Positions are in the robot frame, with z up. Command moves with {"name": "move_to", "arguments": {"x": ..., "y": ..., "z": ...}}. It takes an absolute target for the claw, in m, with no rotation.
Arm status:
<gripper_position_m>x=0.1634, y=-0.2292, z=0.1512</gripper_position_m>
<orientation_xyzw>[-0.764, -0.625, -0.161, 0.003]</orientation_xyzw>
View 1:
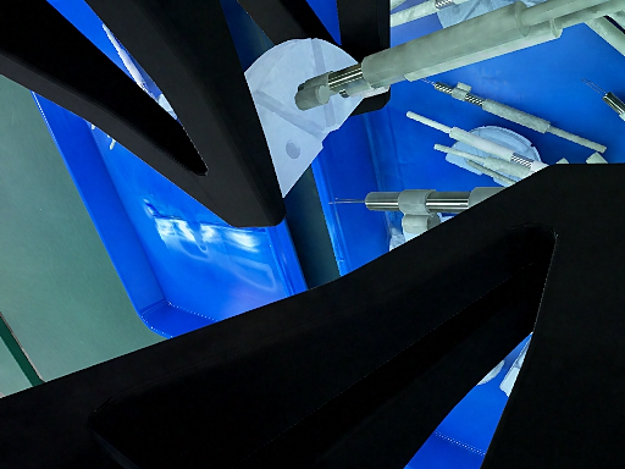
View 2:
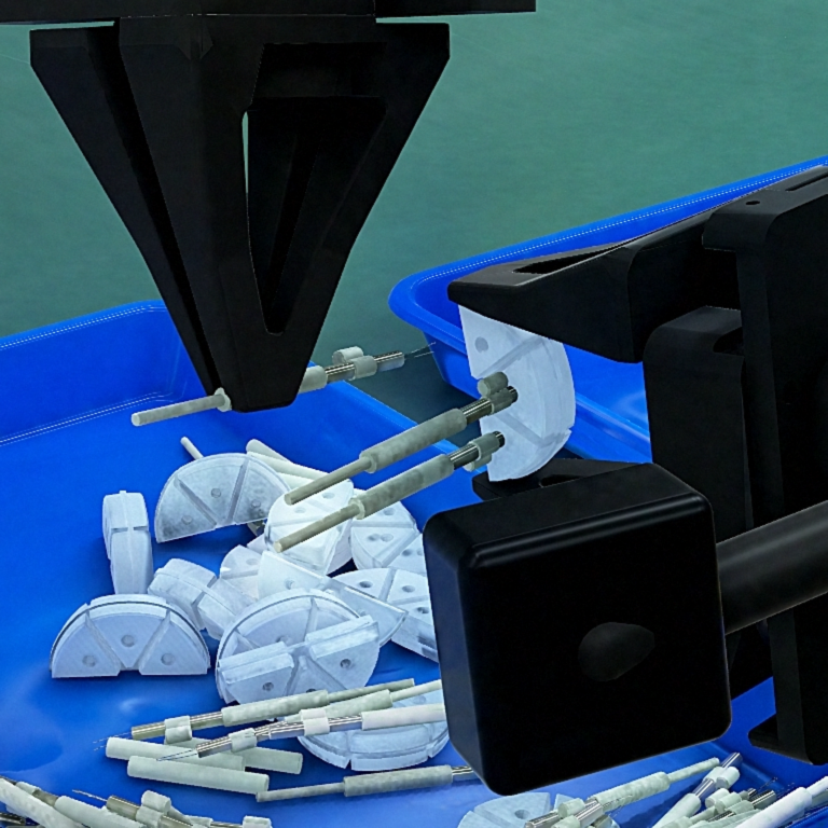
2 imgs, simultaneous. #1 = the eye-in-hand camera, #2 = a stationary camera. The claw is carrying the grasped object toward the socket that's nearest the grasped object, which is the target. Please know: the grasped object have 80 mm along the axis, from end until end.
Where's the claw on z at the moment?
0.1512
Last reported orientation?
[-0.764, -0.625, -0.161, 0.003]
